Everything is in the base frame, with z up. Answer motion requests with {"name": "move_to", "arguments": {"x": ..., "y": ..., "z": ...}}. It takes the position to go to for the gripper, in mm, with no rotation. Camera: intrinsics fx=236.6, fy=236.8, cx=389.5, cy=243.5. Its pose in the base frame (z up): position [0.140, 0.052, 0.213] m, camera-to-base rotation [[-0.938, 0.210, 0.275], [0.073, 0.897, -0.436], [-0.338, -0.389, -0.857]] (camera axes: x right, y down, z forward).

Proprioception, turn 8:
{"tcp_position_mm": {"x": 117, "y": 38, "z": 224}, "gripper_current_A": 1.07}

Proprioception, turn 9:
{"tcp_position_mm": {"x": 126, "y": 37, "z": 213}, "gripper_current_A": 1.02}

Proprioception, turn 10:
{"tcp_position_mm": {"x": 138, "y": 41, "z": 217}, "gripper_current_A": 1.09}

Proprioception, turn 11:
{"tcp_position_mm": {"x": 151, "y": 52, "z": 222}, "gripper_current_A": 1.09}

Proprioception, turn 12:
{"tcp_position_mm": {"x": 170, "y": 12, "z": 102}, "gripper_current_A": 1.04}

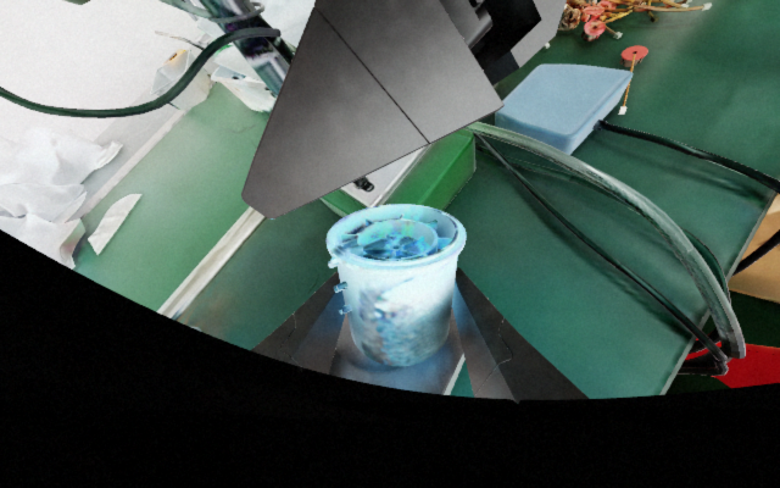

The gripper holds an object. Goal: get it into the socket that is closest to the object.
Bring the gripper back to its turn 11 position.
{"name": "move_to", "arguments": {"x": 151, "y": 52, "z": 222}}
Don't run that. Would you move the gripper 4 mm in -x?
{"name": "move_to", "arguments": {"x": 166, "y": 12, "z": 102}}
